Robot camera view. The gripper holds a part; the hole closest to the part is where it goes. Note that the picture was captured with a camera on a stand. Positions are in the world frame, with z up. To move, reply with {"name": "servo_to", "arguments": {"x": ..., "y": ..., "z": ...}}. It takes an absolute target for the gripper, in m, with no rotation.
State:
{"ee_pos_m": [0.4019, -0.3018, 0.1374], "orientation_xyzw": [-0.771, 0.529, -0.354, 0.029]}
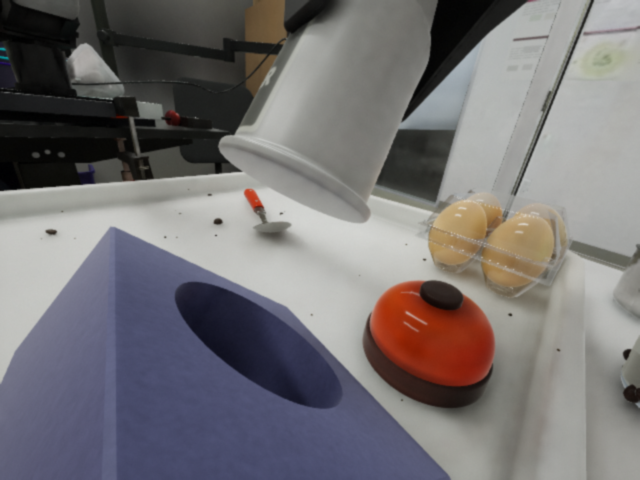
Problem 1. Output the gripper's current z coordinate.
0.1374 m
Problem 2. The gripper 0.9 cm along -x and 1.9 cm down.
{"name": "servo_to", "arguments": {"x": 0.3929, "y": -0.3018, "z": 0.1184}}
